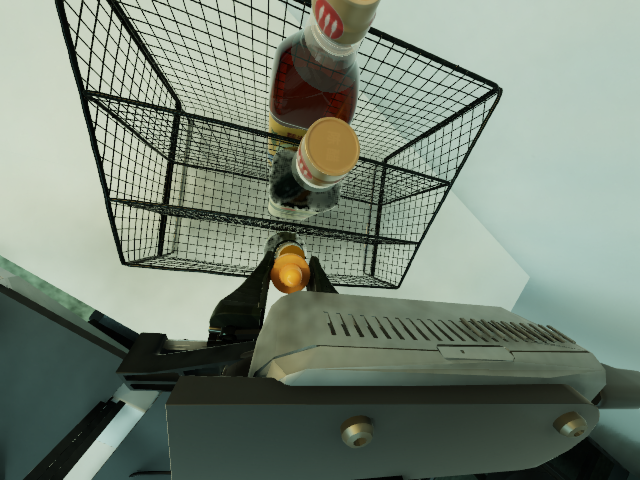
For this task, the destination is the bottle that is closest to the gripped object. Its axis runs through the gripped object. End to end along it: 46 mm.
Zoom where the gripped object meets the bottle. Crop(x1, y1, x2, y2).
crop(220, 220, 320, 320)
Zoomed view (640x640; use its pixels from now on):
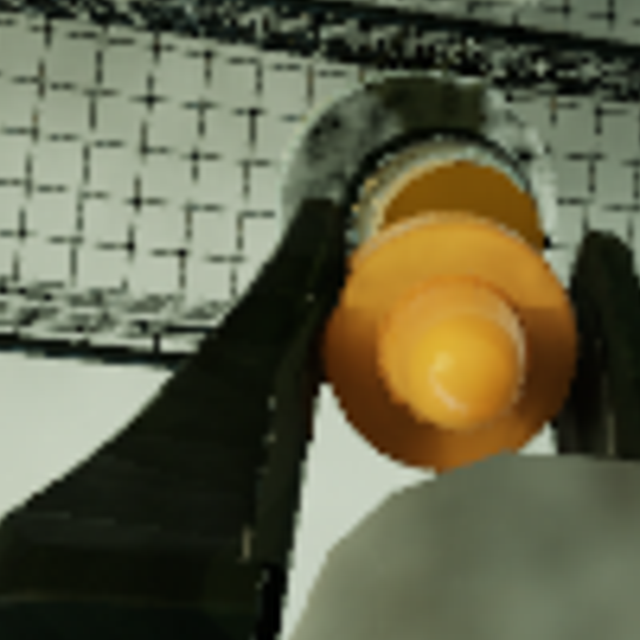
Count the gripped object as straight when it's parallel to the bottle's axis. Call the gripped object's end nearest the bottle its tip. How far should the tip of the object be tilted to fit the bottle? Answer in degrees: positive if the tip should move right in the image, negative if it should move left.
-3.3°
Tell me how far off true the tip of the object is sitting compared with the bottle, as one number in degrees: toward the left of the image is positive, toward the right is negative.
-3.3°
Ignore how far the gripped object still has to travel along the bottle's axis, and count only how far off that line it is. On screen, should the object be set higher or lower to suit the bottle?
higher
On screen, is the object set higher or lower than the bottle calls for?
lower
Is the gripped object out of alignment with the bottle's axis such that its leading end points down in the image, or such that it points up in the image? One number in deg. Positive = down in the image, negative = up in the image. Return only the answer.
4.1
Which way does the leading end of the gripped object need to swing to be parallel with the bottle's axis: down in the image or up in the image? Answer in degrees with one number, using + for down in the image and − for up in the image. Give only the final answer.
-4.1
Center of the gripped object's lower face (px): x=445, y=332
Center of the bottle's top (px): x=461, y=246
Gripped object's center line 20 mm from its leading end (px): x=455, y=350
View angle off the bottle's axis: 9.7°
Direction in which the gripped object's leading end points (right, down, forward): [-0.20, 0.05, 0.98]
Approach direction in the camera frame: [-0.26, -0.03, 0.97]
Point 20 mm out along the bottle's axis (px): x=480, y=262
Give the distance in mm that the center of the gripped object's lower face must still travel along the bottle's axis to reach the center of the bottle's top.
Unclear from nearly end-on: roughly 21 to 43 mm. A look from the side would settle it.
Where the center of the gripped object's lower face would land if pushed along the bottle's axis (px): x=427, y=303
